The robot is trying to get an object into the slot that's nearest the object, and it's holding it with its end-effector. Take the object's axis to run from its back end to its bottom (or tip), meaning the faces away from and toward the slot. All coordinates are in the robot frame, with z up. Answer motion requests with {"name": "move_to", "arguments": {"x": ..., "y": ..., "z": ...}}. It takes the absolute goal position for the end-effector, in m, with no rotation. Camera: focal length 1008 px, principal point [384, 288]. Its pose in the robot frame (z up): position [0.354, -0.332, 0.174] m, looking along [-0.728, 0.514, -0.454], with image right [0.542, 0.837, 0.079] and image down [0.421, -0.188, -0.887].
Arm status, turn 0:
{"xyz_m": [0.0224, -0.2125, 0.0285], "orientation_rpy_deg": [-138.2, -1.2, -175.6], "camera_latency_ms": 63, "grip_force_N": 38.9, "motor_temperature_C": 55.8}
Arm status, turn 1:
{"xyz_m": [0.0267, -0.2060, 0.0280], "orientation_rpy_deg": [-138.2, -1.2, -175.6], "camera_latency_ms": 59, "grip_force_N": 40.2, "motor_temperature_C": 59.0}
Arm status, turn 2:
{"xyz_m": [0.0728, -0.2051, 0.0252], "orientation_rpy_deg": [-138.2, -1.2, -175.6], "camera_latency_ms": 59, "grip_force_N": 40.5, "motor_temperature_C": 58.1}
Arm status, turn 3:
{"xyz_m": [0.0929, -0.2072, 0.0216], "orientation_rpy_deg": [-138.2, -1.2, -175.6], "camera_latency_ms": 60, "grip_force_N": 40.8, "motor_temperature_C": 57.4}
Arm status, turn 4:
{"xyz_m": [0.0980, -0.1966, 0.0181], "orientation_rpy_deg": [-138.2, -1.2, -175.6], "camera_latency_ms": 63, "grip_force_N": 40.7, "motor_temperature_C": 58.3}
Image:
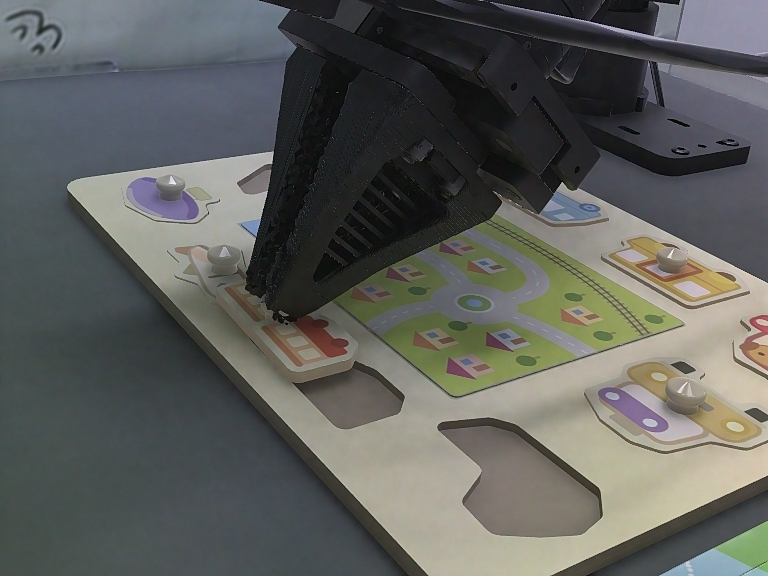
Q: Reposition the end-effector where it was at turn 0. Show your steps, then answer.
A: Now at [0.0980, -0.1966, 0.0181]
Move by [-0.0756, -0.0159, 0.0104]
x: 0.0980 - 0.0756 = 0.0224
y: -0.1966 - 0.0159 = -0.2125
z: 0.0181 + 0.0104 = 0.0285
So: {"name": "move_to", "arguments": {"x": 0.0224, "y": -0.2125, "z": 0.0285}}
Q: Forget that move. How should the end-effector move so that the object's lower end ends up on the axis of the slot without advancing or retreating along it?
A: {"name": "move_to", "arguments": {"x": 0.1229, "y": -0.1955, "z": 0.0181}}
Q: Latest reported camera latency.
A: 63 ms
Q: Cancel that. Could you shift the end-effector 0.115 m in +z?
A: {"name": "move_to", "arguments": {"x": 0.0980, "y": -0.1966, "z": 0.1331}}
